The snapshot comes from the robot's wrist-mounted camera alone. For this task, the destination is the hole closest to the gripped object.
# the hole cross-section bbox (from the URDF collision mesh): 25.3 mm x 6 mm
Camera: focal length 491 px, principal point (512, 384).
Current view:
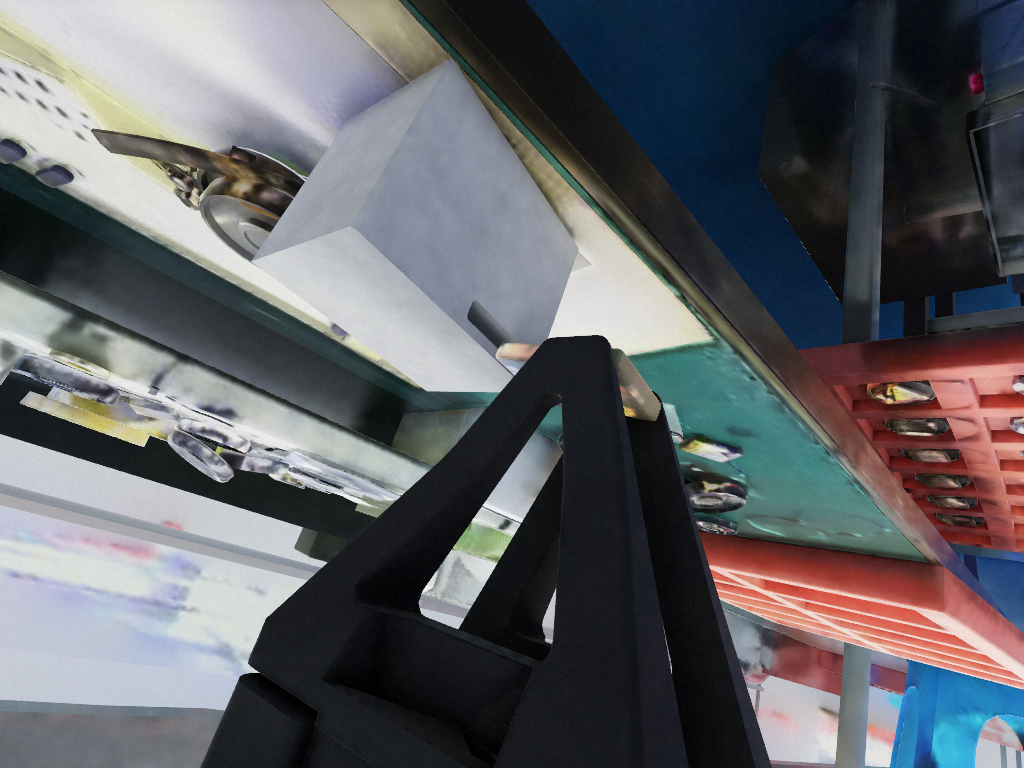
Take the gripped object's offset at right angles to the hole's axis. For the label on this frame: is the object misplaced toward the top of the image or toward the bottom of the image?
Bottom

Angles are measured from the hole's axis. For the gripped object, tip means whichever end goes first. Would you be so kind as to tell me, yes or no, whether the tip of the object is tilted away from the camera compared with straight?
Yes

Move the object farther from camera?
No

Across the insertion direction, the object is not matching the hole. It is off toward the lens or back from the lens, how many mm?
Back from the lens, 1.2 mm.

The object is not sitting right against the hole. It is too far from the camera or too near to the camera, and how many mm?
Too far from the camera, by 1.2 mm.

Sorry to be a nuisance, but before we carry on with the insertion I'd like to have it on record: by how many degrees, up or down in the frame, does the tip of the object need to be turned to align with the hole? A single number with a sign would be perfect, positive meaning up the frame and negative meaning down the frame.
-5°
